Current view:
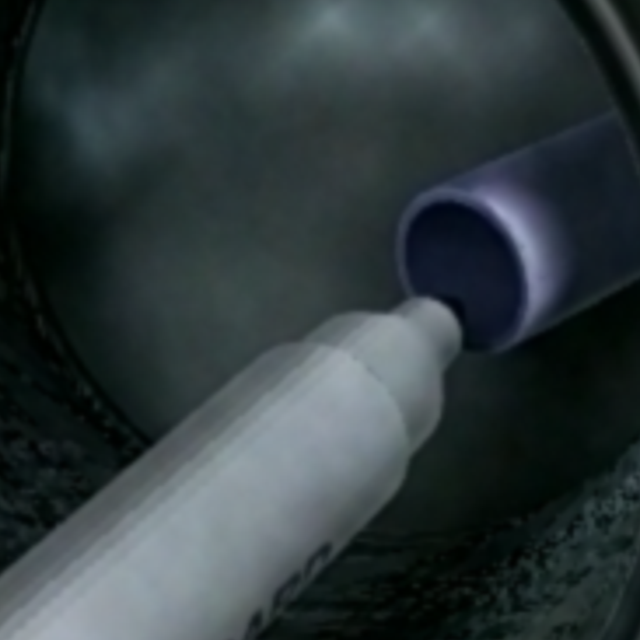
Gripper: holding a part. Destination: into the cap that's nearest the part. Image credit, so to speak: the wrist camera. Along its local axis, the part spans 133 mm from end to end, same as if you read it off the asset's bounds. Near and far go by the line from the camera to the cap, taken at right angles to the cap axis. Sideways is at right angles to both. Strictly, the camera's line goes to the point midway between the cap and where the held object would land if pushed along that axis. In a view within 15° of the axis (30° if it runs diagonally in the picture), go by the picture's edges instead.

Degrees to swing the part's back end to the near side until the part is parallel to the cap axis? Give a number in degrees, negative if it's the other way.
-13

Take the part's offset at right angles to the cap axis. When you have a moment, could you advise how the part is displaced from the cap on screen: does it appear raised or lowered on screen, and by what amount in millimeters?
Lowered, 2.4 mm
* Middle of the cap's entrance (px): [461, 272]
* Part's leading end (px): [456, 305]
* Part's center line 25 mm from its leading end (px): [328, 423]
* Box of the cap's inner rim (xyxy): [404, 200, 521, 343]
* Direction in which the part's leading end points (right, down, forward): [0.53, -0.33, 0.78]
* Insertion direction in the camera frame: [0.74, -0.28, 0.61]
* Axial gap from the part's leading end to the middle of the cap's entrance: 3.0 mm
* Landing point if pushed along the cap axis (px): [477, 294]
